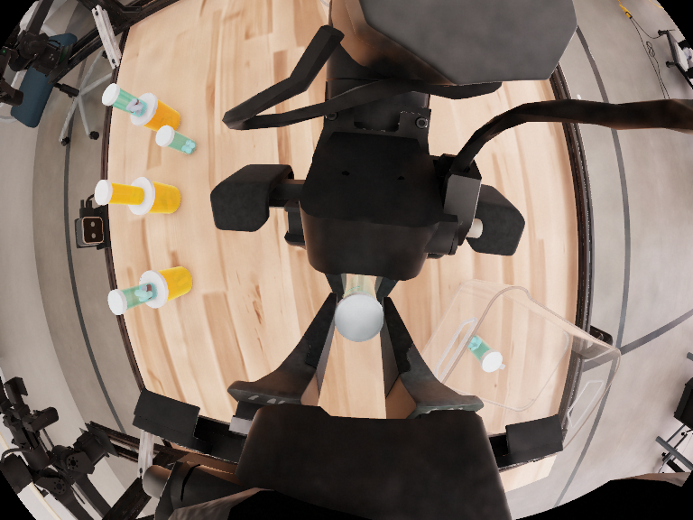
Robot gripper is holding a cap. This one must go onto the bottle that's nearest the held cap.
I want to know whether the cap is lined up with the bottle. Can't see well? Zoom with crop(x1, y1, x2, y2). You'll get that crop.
crop(320, 240, 420, 340)
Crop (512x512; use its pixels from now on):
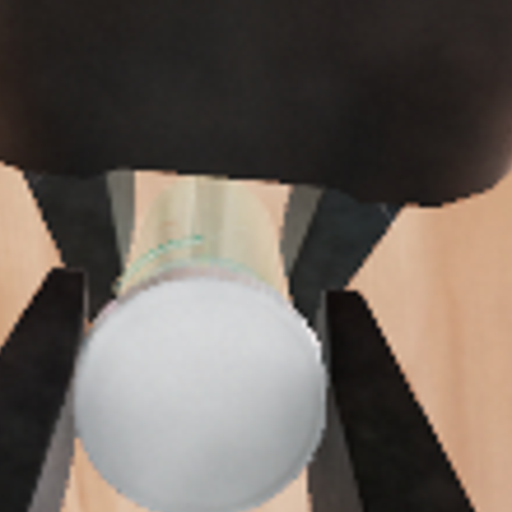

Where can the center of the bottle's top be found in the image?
(202,349)

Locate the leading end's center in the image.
(199,386)

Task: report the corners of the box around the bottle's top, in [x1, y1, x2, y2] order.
[107, 257, 297, 437]

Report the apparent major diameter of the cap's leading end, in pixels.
250

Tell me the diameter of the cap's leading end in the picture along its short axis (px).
236

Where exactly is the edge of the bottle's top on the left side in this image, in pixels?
(105,348)

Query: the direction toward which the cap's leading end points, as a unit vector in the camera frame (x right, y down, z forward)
[0.03, -0.06, 1.00]

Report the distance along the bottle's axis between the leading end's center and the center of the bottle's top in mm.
19.4 mm

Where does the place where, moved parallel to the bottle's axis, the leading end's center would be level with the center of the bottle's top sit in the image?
(199,336)

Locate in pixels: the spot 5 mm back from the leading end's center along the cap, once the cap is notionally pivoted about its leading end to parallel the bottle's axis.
(199,400)

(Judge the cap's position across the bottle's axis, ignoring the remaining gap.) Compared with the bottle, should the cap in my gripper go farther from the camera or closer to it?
It should go farther from the camera.

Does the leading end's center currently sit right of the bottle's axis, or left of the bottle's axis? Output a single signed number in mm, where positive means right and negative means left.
-0.3
